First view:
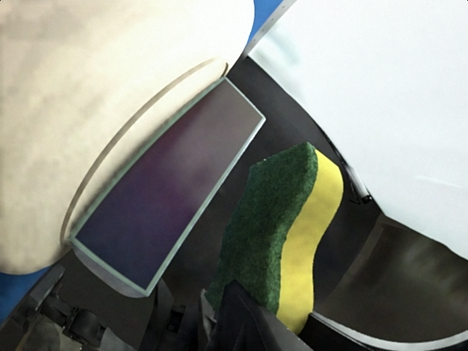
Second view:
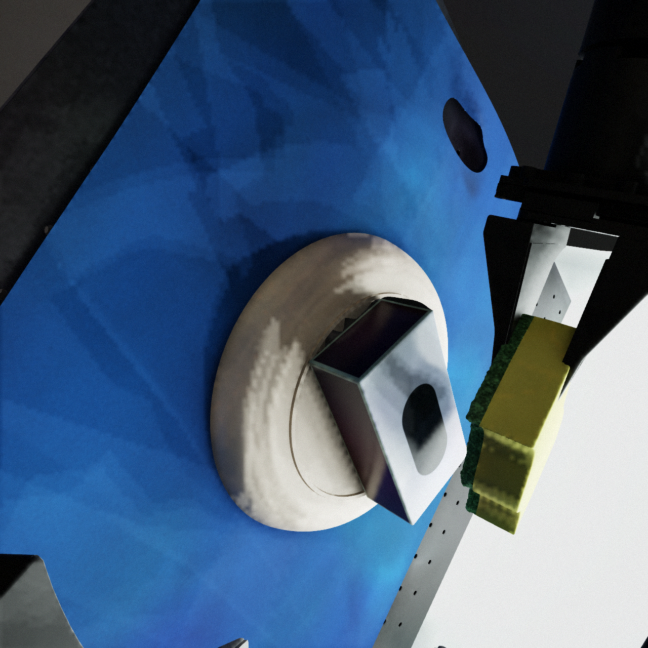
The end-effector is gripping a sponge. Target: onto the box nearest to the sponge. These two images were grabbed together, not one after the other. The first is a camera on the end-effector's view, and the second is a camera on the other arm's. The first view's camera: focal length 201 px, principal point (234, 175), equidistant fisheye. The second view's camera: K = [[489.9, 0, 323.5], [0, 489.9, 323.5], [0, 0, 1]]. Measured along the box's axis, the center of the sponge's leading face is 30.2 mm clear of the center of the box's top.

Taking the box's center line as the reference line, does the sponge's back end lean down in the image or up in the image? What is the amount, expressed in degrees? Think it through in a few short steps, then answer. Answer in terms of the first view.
Leading end at (246, 231)
30 mm back along its center line: (286, 246)
If it were straight, that would be at (278, 256)
The difference has a component of 12.5 px up in the image
At about 1.6 px/mm, that's 12.5 / 1.6 = 7.8 mm
Its back end leans asin(7.8 / 30) = 15° that way, so its leading end points down in the image
Answer: Up, 15°

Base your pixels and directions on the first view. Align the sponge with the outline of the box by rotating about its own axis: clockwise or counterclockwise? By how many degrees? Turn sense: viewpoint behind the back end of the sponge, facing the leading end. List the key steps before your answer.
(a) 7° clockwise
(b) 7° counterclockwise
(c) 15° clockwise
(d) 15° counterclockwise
Across its leading end, its midline runs from (215, 317) to (271, 153)
Matched to the box, that would run from (219, 321) to (266, 156)
So it's rolled about 7° counterclockwise
Answer: a

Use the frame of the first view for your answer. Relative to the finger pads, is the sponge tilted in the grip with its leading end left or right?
Left

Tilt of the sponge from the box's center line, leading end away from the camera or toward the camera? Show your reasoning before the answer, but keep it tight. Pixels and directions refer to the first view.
Leading end at (246, 231)
30 mm back along its center line: (286, 246)
If it were straight, that would be at (278, 256)
The difference has a component of 1.2 px toward the camera
At about 1.03 px/mm, that's 1.2 / 1.03 = 1.2 mm
Its back end leans asin(1.2 / 30) = 2° that way, so its leading end points away from the camera
Answer: Away

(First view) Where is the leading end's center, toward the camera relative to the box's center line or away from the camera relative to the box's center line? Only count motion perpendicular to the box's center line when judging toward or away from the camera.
Toward

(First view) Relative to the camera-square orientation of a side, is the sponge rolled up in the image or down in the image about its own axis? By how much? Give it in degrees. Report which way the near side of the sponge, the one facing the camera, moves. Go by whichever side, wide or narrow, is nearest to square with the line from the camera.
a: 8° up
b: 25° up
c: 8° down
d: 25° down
a
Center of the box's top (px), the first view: (195, 197)
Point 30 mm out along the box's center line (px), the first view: (231, 226)
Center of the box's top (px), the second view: (423, 424)
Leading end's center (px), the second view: (488, 415)
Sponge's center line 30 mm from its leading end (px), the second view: (547, 440)
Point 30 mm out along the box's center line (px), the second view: (470, 445)
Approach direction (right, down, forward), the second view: [-0.67, -0.21, 0.72]
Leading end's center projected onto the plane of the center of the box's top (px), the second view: (440, 397)
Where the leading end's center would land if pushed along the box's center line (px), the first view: (205, 198)

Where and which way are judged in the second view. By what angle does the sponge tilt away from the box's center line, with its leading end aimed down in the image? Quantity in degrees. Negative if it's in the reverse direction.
-1

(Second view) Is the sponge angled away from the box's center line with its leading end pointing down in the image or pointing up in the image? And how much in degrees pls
Up, 1°

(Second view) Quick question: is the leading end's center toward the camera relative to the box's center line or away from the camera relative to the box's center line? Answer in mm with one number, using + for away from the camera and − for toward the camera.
7.4
